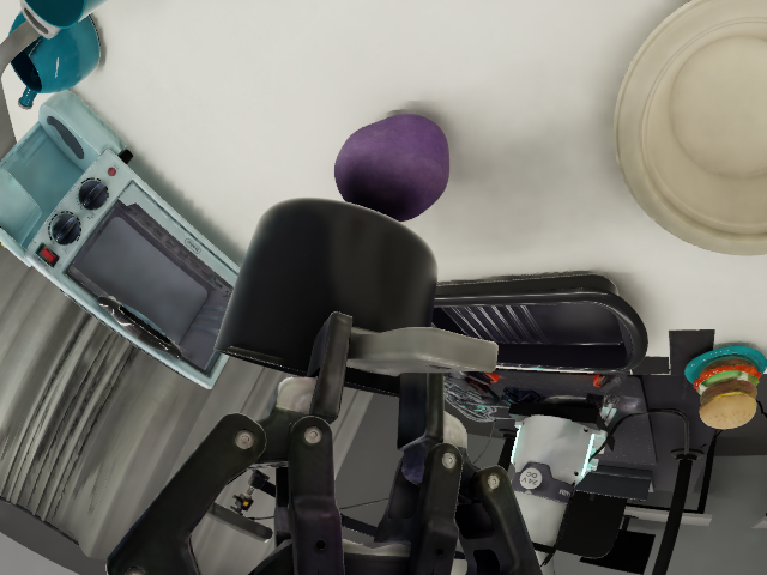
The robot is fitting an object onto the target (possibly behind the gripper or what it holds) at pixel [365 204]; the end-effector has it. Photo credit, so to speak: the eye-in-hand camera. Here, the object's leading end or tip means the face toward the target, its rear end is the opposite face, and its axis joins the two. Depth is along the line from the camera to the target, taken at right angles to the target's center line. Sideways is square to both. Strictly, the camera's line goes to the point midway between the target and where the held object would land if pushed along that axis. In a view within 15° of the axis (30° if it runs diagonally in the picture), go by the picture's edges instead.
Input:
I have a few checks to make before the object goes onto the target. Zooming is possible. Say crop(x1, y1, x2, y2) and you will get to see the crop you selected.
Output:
crop(240, 140, 480, 380)
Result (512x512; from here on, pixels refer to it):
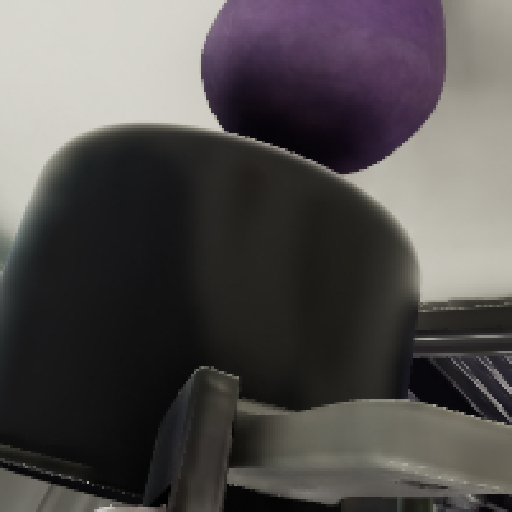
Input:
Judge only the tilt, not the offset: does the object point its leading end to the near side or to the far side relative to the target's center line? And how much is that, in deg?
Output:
near side, 10.4 degrees
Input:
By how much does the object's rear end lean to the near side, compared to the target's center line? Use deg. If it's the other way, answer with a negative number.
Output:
-10.4
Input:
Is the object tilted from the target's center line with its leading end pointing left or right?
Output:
left
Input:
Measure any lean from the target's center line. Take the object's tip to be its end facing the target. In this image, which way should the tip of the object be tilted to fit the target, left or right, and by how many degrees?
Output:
Right, 12.6 degrees
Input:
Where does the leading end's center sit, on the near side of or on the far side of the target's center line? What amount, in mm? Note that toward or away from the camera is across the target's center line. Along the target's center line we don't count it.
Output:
far side, 4.1 mm
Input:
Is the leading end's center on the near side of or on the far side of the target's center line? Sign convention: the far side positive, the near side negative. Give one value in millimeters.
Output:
4.1
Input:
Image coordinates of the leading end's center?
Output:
[235, 203]
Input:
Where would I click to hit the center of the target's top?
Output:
[267, 138]
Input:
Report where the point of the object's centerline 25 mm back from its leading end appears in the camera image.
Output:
[210, 289]
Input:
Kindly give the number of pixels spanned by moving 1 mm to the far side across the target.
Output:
2.1
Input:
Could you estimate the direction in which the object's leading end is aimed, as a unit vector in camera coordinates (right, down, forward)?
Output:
[0.24, -0.94, 0.23]
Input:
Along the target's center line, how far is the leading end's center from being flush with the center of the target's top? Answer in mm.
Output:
21.1 mm
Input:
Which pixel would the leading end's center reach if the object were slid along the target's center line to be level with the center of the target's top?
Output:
[267, 148]
